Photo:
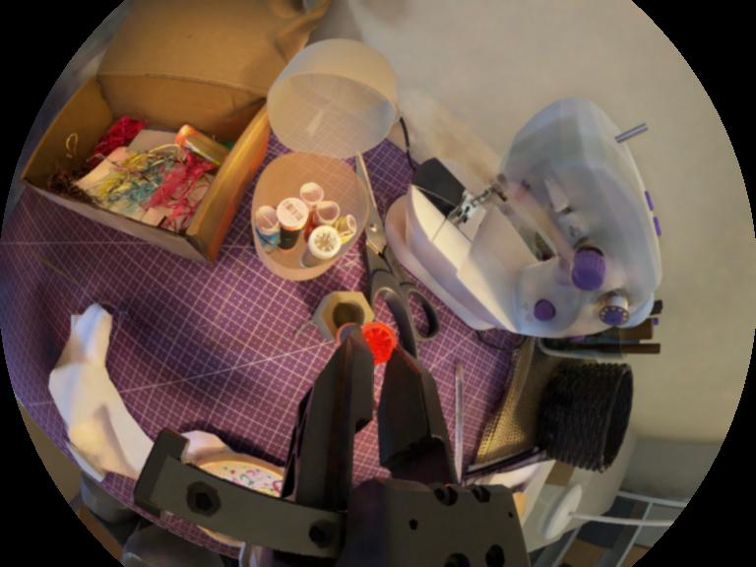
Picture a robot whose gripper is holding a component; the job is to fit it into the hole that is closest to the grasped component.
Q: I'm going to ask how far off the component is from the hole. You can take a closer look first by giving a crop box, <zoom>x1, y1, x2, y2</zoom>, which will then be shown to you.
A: <zoom>290, 290, 420, 420</zoom>
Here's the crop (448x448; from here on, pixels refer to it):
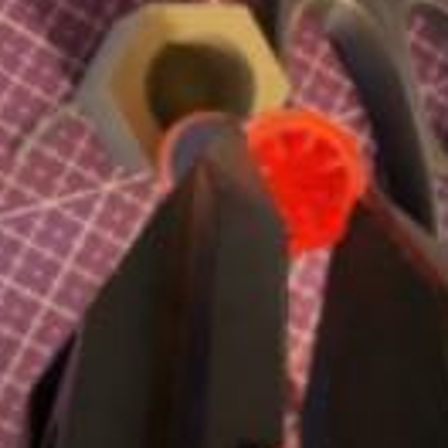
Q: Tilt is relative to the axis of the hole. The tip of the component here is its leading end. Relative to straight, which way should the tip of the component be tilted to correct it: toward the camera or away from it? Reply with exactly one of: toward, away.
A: toward
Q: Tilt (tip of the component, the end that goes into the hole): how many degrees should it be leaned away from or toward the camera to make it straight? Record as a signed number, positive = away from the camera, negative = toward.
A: -6°
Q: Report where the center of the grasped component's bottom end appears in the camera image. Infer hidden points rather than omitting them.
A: x=207, y=162
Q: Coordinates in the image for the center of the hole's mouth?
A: x=201, y=88
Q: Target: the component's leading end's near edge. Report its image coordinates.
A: x=157, y=162
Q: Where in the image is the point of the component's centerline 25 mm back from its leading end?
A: x=240, y=169
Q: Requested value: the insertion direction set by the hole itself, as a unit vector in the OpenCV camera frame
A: [-0.40, 0.15, 0.90]
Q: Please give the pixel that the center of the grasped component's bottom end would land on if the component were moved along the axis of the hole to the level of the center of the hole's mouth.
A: x=199, y=161
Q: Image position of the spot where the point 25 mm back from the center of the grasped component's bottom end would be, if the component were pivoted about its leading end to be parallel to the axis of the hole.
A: x=255, y=168
